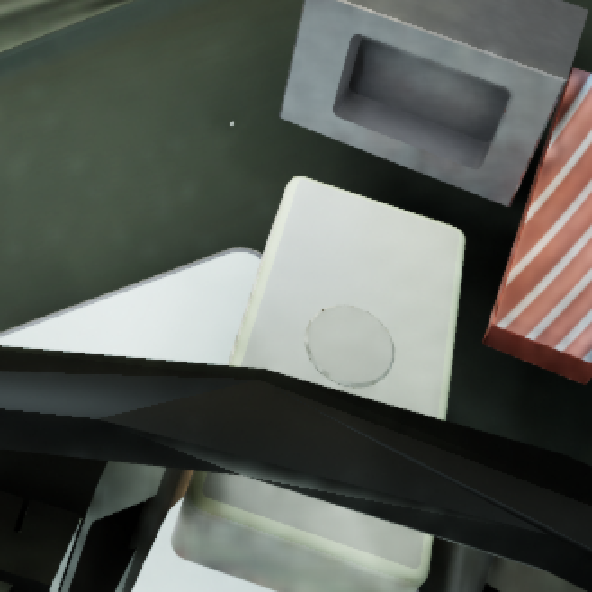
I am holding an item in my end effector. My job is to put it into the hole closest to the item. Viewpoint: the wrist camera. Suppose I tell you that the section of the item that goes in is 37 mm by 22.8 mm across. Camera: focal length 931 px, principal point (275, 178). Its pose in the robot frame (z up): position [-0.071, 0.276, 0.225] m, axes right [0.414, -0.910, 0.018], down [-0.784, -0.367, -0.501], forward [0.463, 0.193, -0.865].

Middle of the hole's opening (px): (417, 102)
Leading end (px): (365, 231)
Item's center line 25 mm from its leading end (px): (342, 329)
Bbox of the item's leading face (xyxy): [272, 168, 467, 290]
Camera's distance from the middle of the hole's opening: 21.7 cm
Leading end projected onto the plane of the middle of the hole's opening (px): (414, 138)
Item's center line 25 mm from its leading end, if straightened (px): (324, 311)
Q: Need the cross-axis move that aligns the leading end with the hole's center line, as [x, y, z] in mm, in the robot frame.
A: [3.5, 1.9, 8.9]
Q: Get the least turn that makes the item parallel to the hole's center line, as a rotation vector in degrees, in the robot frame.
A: [-3, 8, -9]
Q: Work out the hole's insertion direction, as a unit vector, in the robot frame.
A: [0.93, 0.00, -0.36]
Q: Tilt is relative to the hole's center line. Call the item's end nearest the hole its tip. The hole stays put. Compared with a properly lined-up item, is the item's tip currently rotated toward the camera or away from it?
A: The tip is rotated 6° toward the camera.
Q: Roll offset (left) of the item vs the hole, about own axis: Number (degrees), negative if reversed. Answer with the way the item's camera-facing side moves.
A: -5
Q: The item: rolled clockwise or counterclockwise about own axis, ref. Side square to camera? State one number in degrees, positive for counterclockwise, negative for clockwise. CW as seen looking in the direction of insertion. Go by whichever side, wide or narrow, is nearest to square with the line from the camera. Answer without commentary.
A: -8
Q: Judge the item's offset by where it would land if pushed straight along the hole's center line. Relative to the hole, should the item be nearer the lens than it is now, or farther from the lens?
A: Nearer
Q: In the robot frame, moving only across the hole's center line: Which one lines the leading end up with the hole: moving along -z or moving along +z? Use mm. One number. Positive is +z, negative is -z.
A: 8.9
